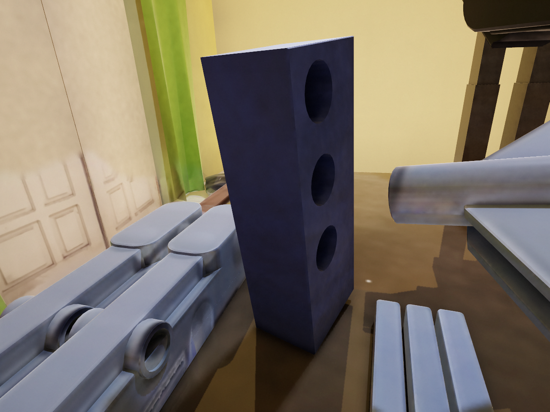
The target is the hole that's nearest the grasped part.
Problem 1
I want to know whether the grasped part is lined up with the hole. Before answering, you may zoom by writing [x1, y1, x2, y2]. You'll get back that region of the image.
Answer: [220, 20, 550, 350]
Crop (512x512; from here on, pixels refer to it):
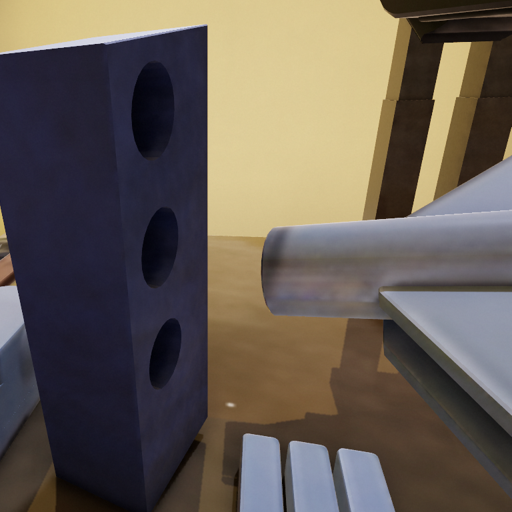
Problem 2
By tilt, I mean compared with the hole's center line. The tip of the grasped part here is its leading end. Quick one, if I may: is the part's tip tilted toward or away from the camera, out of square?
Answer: Away
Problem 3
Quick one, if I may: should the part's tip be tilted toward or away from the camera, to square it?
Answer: Toward
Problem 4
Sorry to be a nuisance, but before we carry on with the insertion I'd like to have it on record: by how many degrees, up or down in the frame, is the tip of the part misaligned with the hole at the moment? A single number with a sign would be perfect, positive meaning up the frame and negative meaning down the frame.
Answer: -10°
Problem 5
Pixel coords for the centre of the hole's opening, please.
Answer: (161, 248)
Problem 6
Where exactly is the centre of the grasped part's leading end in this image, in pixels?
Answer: (274, 271)
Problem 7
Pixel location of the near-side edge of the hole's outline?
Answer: (142, 245)
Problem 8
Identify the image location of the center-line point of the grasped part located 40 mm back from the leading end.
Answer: (470, 267)
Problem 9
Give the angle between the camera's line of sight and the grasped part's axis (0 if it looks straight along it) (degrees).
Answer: 73°
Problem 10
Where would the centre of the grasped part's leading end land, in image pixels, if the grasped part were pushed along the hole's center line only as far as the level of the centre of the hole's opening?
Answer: (161, 254)
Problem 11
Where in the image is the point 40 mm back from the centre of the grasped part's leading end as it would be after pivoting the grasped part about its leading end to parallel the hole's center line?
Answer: (466, 300)
